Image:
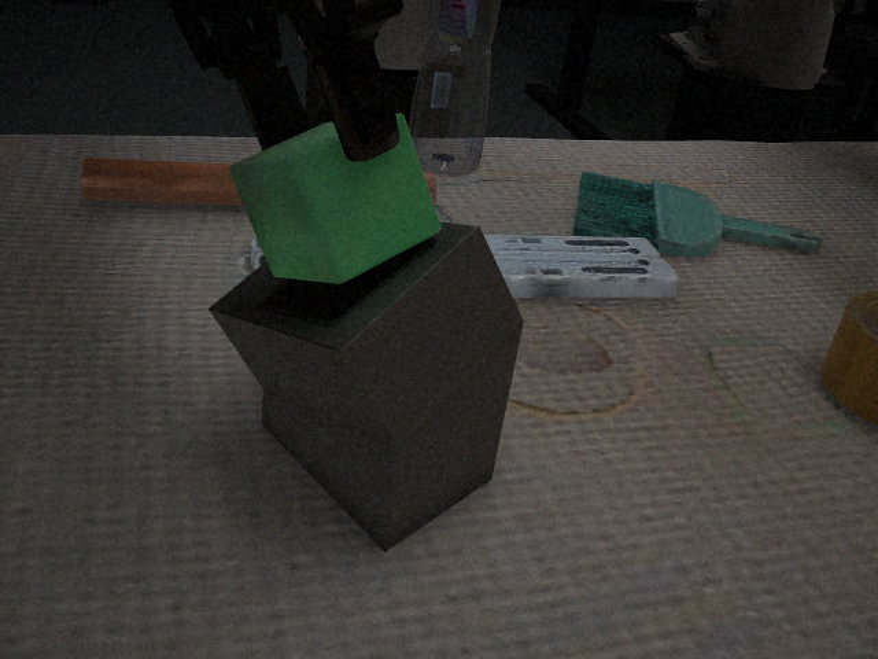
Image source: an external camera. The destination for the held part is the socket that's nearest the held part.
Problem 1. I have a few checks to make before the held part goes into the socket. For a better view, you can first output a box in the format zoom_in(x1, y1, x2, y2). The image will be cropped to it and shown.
zoom_in(170, 80, 520, 430)
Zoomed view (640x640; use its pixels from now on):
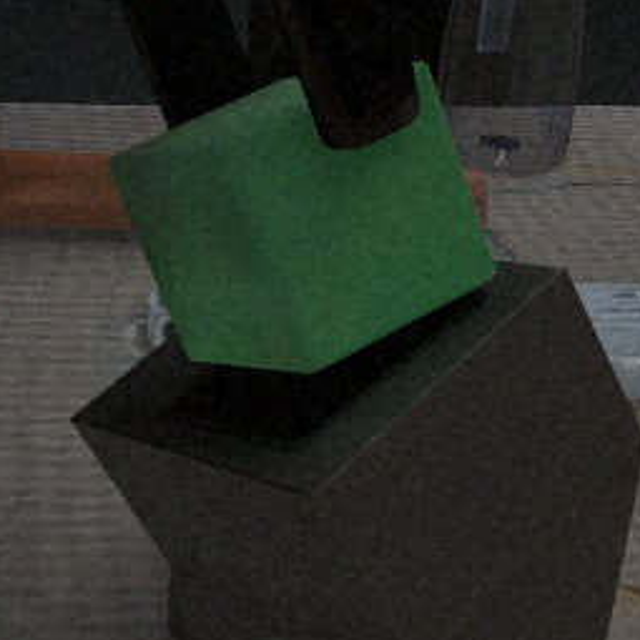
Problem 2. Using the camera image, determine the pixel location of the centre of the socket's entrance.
[316, 356]
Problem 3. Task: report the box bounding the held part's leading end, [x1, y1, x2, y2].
[186, 269, 501, 379]
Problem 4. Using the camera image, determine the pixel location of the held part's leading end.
[340, 319]
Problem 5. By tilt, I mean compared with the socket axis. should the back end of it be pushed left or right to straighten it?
left
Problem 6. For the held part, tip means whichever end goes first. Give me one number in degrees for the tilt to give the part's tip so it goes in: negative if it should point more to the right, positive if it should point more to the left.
-9°
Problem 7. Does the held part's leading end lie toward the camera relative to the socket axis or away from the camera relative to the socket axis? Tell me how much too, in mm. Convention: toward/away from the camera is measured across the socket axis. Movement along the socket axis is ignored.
4 mm toward
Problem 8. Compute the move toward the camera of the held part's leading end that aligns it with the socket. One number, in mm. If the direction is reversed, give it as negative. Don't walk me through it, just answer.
-4
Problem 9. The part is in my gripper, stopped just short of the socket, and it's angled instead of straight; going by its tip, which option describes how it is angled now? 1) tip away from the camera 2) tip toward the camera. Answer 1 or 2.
2
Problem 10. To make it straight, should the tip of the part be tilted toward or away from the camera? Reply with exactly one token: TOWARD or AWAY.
AWAY
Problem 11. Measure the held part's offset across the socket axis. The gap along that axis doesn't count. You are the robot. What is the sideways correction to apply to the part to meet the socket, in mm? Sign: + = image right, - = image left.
-9 mm
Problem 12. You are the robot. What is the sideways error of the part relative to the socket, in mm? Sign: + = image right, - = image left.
+9 mm
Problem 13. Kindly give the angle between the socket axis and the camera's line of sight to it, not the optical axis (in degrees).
65
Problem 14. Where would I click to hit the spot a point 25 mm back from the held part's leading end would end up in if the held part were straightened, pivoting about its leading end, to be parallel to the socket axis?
[289, 228]
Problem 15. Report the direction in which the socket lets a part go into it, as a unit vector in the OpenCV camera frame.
[0.40, 0.76, 0.51]
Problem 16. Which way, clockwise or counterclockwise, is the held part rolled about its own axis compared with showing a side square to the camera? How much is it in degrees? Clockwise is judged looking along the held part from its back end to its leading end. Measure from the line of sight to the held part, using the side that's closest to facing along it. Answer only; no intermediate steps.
30° counterclockwise
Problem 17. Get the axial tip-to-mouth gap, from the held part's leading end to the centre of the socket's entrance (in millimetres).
7
